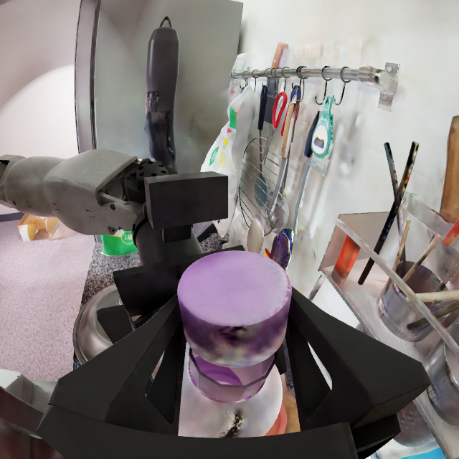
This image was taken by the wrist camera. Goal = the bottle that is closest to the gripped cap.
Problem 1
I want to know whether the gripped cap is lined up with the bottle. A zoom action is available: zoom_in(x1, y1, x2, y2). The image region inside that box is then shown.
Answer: zoom_in(170, 250, 330, 410)
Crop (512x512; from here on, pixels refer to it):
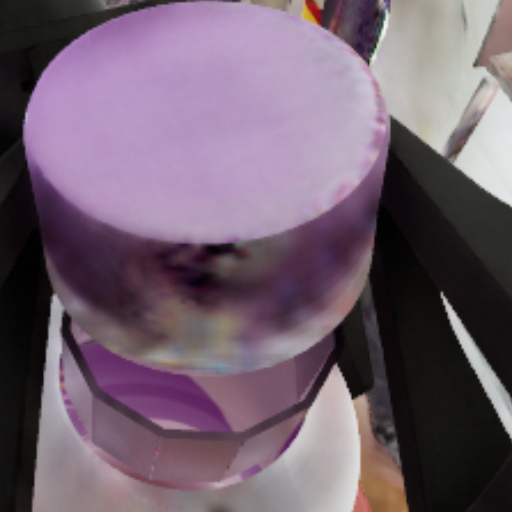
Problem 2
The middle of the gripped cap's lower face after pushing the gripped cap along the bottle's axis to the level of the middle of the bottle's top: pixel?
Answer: (203, 255)
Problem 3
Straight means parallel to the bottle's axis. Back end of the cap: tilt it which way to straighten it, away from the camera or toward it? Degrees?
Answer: Toward the camera, 3°
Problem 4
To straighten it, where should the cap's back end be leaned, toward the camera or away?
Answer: It should be leaned toward the camera.
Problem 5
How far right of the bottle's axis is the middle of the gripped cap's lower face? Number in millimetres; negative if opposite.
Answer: -2
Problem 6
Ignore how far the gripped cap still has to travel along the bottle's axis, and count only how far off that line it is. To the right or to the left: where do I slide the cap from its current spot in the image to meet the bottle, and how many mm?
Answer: To the right, 2 mm
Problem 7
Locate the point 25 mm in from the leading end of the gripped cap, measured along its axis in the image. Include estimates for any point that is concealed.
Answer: (206, 115)
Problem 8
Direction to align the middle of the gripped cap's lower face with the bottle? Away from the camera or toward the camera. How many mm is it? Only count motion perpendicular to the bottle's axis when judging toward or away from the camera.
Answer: toward, 10 mm
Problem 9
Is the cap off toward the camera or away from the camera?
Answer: away from the camera
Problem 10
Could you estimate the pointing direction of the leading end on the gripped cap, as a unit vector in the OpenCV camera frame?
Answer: [0.03, 0.87, 0.48]
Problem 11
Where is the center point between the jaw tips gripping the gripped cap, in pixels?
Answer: (203, 155)
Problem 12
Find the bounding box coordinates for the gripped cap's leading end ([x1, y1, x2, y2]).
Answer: [45, 125, 371, 376]
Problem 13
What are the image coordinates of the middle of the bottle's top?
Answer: (206, 311)
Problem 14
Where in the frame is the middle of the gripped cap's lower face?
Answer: (208, 234)
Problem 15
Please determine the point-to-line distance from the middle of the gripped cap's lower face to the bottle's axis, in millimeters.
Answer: 10 mm
